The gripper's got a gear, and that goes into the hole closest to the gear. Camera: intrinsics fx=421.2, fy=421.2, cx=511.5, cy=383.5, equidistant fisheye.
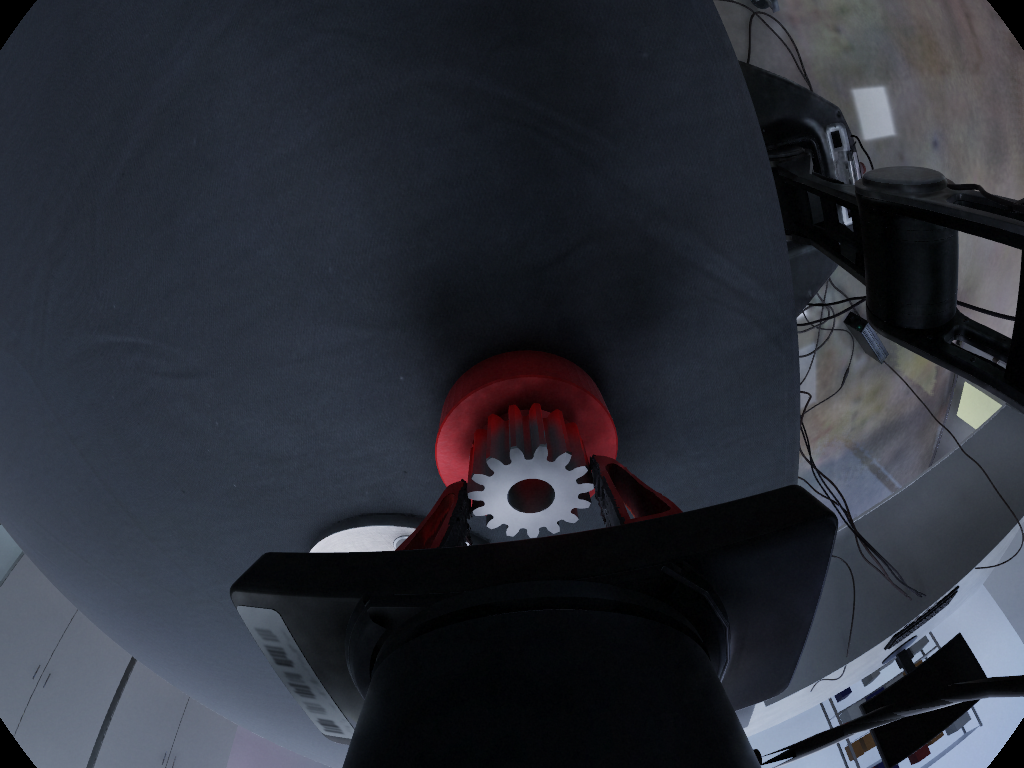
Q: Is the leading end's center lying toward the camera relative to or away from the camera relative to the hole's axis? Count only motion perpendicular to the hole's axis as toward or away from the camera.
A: toward
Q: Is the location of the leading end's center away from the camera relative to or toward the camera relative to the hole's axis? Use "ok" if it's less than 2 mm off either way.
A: toward
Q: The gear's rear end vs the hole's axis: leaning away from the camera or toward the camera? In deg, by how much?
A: 0°
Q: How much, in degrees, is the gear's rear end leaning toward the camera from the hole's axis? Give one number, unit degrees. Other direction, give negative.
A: 0
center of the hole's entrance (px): (527, 458)
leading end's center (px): (527, 450)
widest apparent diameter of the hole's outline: 116 px
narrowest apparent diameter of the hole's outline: 90 px
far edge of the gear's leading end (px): (531, 491)
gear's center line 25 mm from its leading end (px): (531, 495)
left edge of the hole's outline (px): (470, 464)
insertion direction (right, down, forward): [-0.04, -0.46, 0.89]
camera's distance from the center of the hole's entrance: 16.6 cm
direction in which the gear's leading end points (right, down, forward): [-0.02, -0.47, 0.88]
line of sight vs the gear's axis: 37°
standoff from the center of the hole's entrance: 3.0 mm
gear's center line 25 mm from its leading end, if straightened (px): (532, 495)
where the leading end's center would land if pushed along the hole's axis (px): (526, 446)
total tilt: 1°
